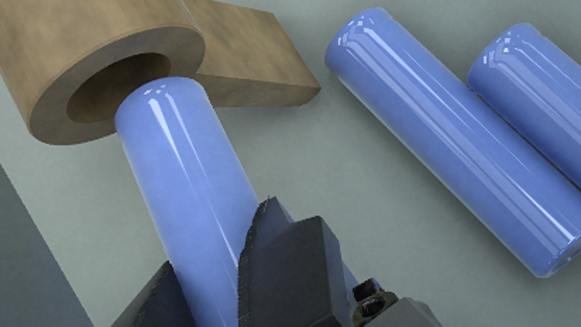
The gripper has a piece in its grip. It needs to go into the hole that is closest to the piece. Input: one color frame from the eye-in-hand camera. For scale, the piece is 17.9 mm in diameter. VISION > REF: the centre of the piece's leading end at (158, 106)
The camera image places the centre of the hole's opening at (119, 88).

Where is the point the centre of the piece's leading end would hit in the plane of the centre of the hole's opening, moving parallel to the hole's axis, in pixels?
(144, 82)
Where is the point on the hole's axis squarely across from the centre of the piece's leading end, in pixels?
(132, 113)
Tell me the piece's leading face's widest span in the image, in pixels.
97
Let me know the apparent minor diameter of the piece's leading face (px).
57
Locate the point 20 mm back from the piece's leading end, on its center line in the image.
(196, 191)
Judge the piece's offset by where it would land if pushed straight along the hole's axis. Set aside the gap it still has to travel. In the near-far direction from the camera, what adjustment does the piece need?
Move it nearer the camera.
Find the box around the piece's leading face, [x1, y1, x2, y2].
[112, 73, 203, 138]
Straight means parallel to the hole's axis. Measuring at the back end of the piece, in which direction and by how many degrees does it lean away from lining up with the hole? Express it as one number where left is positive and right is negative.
+4°
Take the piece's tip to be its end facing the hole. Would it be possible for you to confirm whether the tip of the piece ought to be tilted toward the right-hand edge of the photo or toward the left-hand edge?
It ought to be tilted toward the left-hand edge.
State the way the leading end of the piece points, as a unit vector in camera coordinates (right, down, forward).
[-0.31, -0.72, 0.62]
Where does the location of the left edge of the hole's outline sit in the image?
(68, 117)
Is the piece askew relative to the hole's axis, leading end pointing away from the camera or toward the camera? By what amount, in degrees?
14° away
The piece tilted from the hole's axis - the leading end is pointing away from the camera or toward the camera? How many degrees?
14° away
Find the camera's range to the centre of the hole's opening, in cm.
19.8 cm
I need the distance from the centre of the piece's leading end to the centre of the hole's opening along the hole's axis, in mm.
5.7
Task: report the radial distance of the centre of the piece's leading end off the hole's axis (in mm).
5.6
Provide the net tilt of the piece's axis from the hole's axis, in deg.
14
